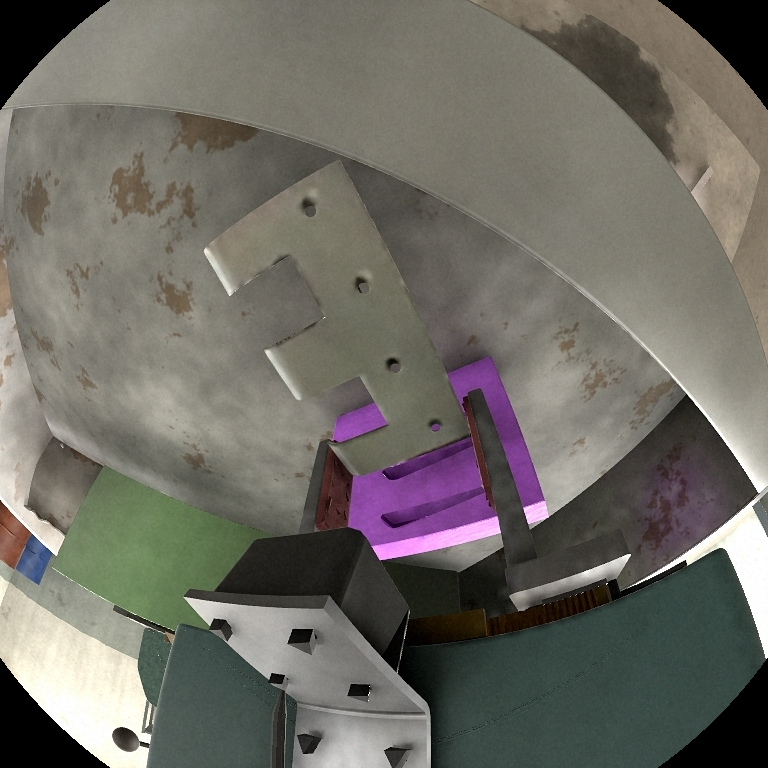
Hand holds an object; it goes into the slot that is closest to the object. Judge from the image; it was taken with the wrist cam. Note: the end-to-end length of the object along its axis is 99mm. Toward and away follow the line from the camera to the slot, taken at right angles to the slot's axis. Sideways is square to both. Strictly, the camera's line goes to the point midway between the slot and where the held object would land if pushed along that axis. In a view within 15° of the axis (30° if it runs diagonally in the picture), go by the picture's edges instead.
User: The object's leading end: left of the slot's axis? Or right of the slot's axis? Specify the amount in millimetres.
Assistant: 3.7 mm right
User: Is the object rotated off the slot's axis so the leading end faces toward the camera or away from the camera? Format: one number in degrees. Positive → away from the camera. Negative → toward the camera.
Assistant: -7
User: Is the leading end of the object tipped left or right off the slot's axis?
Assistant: left
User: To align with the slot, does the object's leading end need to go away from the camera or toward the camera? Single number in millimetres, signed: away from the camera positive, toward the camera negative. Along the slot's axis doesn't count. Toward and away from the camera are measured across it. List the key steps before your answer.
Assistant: Leading end at (407, 458), slot at (437, 508)
Gap along the axis ≈ 31.3 mm
Pushed straight in, it lands at (438, 497)
Its miss has a component of 8.3 px away from the camera
Scale that way ≈ 1.83 px/mm
Offset = 8.3 / 1.83 = 4.5 mm
Answer: -4.5
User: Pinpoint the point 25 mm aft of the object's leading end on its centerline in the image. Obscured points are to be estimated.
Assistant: (377, 408)
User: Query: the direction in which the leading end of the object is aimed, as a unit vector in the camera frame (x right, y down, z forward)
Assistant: [0.44, 0.80, 0.41]
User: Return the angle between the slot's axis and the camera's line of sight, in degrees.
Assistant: 35
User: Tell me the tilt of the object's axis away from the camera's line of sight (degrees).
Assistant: 52
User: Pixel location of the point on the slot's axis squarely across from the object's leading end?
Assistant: (405, 472)
